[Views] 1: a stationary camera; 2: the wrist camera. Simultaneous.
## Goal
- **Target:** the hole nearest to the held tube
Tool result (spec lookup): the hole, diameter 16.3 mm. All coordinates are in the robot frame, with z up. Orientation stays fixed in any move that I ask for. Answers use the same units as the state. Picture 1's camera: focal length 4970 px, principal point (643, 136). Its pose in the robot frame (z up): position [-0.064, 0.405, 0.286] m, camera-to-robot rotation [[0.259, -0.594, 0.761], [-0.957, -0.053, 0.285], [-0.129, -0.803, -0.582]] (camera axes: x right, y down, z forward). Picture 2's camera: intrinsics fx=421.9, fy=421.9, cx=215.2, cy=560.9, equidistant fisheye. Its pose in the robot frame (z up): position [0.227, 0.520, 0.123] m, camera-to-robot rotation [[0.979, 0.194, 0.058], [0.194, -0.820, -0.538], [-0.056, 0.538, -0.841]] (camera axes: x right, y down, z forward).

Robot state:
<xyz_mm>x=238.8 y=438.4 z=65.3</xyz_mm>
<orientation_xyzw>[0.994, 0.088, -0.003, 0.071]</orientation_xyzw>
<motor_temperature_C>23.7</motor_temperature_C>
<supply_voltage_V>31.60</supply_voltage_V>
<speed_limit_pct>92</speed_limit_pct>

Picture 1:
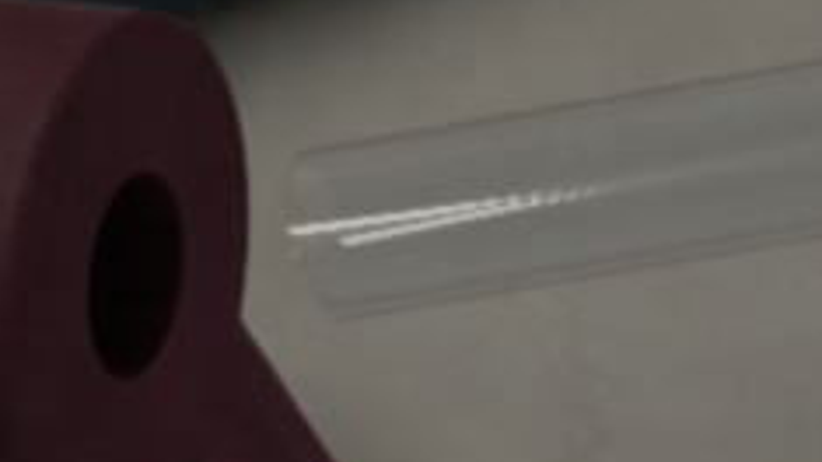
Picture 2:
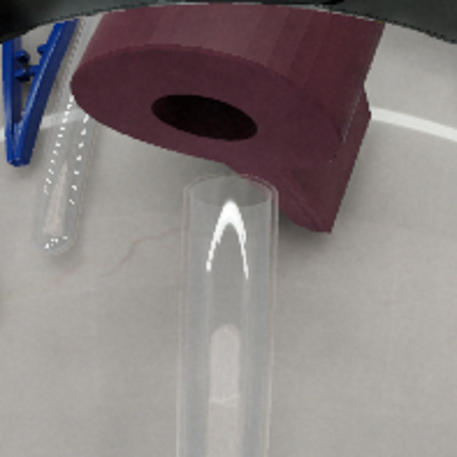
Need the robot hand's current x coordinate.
238.8 mm
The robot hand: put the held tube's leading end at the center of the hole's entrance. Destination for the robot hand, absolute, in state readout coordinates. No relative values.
x=232.3 y=451.0 z=65.7
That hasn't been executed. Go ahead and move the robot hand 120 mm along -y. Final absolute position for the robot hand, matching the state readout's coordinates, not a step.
x=238.8 y=318.4 z=65.3
